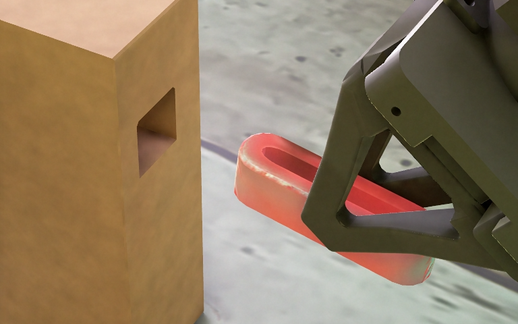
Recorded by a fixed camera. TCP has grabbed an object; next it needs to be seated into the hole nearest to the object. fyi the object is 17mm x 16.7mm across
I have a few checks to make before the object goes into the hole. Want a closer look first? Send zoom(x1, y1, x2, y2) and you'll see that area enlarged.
zoom(110, 0, 410, 300)
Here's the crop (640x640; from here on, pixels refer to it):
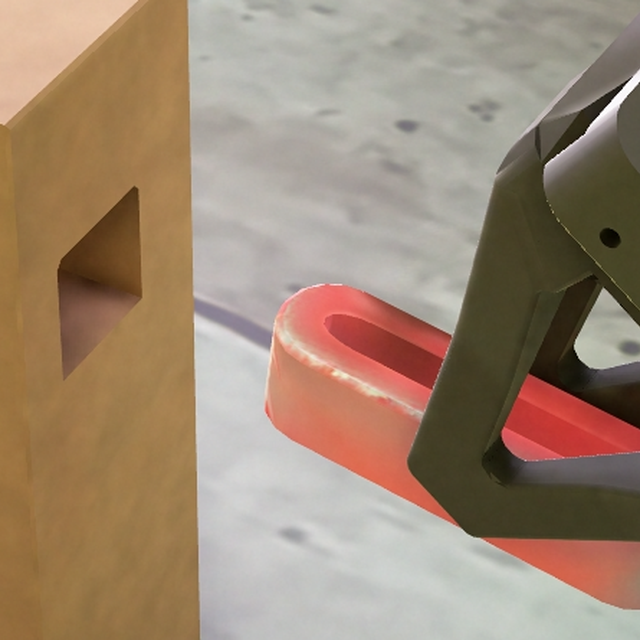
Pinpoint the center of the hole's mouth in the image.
(100, 281)
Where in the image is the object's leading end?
(279, 338)
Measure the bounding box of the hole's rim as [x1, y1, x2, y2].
[56, 181, 142, 381]
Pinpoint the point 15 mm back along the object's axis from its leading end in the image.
(370, 385)
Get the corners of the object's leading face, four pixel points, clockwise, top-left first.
(303, 276), (291, 358), (255, 399), (266, 317)
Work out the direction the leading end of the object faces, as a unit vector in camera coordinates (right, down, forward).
[-0.85, -0.44, 0.28]
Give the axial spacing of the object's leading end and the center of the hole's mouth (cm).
3.0
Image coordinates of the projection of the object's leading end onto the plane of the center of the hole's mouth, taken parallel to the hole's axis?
(99, 273)
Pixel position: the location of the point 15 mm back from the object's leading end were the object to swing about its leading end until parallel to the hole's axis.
(373, 372)
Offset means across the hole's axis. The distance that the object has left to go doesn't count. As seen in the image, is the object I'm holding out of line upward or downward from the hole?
upward
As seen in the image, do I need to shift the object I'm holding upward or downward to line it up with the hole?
downward
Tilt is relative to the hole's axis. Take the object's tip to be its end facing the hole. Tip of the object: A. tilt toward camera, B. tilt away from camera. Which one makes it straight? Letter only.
B
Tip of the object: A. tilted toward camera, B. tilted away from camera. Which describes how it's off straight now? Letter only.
A
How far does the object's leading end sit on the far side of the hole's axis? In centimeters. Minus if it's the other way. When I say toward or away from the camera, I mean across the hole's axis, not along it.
-0.1
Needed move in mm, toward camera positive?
-1 mm
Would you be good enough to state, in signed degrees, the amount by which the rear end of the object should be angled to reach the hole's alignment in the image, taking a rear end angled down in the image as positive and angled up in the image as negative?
-7°
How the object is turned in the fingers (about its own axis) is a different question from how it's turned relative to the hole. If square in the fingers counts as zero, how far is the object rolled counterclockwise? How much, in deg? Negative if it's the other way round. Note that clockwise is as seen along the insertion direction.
4
